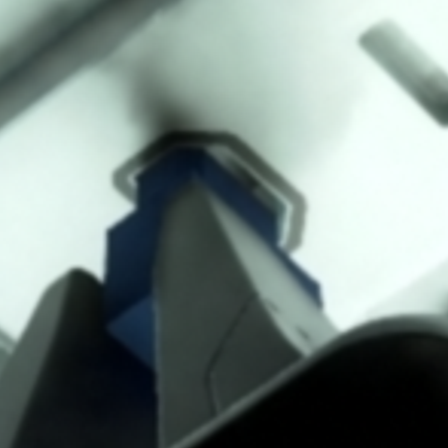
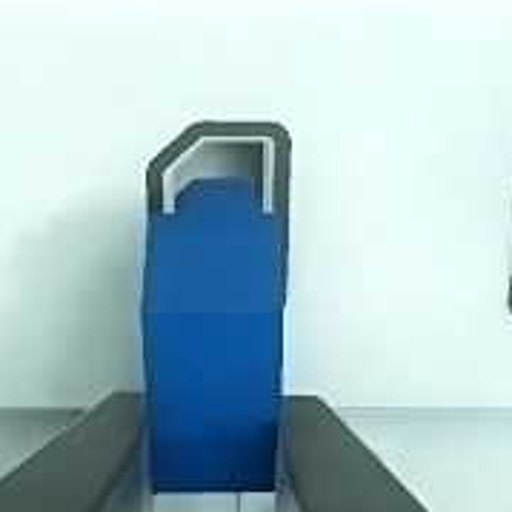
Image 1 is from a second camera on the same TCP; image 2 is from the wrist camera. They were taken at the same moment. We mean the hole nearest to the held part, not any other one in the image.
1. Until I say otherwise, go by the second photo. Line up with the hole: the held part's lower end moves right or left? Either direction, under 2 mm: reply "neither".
neither
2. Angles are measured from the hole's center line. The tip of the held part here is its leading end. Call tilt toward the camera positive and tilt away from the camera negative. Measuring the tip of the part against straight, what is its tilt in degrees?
+4°
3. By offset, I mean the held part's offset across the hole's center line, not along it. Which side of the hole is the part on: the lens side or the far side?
the far side
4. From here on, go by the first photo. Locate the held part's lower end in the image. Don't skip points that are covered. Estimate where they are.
(213, 201)
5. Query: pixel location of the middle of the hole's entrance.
(220, 201)
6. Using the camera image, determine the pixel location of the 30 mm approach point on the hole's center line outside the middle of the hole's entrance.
(241, 395)
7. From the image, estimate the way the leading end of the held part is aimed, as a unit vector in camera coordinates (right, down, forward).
[-0.02, -0.53, 0.85]
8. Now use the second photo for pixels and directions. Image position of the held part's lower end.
(215, 246)
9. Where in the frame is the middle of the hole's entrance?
(218, 223)
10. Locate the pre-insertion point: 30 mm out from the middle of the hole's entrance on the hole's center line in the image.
(217, 385)
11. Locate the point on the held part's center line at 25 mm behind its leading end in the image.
(214, 399)
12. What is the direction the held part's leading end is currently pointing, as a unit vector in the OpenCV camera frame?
[0.03, -0.65, 0.76]
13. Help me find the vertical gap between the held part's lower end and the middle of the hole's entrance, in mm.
2 mm
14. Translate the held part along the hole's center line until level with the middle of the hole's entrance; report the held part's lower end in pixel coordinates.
(215, 238)
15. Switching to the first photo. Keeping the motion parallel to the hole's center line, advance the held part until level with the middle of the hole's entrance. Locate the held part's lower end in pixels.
(212, 190)
